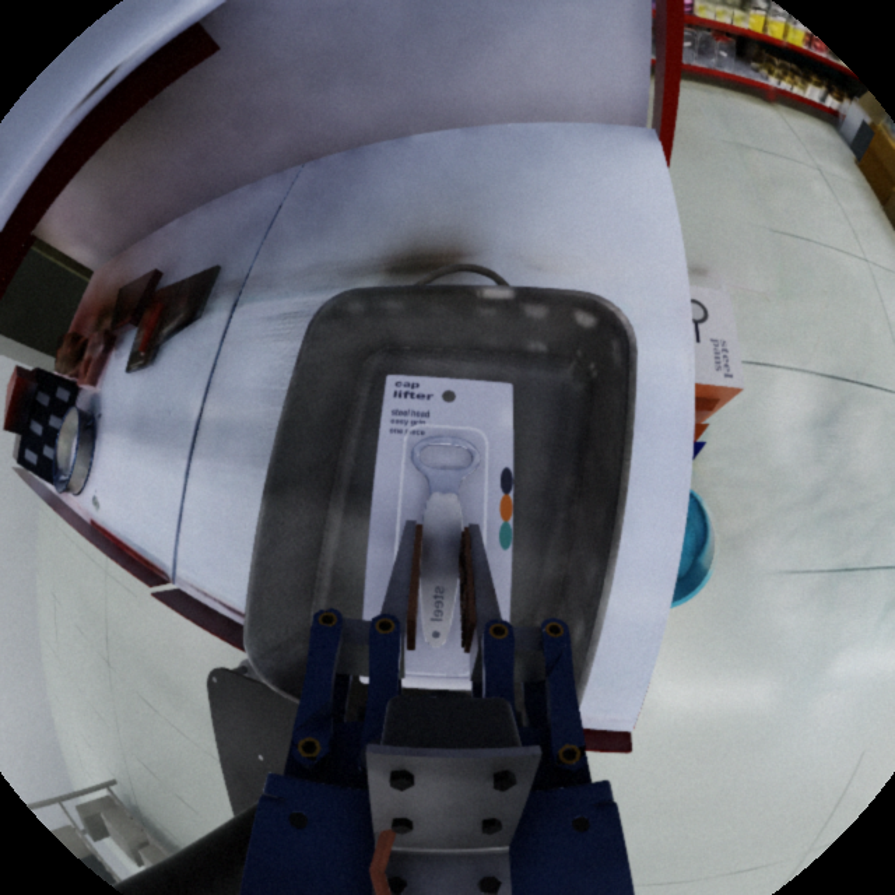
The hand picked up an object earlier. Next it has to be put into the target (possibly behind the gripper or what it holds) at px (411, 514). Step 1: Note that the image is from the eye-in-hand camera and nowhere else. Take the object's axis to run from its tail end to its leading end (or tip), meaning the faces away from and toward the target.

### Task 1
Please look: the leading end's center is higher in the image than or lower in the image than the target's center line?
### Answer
lower
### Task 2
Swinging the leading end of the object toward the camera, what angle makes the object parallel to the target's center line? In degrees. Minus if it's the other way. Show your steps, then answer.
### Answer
Leading end at (441, 526)
10 mm back along its center line: (442, 524)
If it were straight, that would be at (435, 526)
The difference has a component of 6.4 px toward the camera
At about 2.08 px/mm, that's 6.4 / 2.08 = 3.1 mm
Its tail end leans asin(3.1 / 10) = 18° that way, so its leading end points away from the camera
Answer: +18
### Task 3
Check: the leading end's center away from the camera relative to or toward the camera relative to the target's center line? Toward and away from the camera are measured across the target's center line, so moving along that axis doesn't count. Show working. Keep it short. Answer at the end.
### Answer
Leading end at (441, 526), target at (411, 514)
Gap along the axis ≈ 31.2 mm
Pushed straight in, it lands at (457, 527)
Its miss has a component of 46.4 px toward the camera
Scale that way ≈ 1.66 px/mm
Offset = 46.4 / 1.66 = 28.0 mm
Answer: toward
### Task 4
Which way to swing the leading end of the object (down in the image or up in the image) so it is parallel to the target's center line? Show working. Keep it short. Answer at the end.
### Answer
Leading end at (441, 526)
10 mm back along its center line: (442, 524)
If it were straight, that would be at (435, 526)
The difference has a component of 2.8 px up in the image
At about 2.16 px/mm, that's 2.8 / 2.16 = 1.3 mm
Its tail end leans asin(1.3 / 10) = 7° that way, so its leading end points down in the image
Answer: up
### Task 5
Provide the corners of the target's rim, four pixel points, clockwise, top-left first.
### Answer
(322, 294), (629, 301), (545, 780), (244, 668)
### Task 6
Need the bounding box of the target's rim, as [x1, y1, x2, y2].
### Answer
[244, 294, 629, 780]
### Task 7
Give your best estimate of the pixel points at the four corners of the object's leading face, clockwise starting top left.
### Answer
(386, 375), (512, 384), (505, 689), (359, 682)
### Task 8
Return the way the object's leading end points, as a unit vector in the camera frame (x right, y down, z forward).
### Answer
[-0.05, 0.32, 0.95]
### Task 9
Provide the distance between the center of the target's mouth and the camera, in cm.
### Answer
22.5 cm
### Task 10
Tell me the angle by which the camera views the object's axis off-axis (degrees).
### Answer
7°
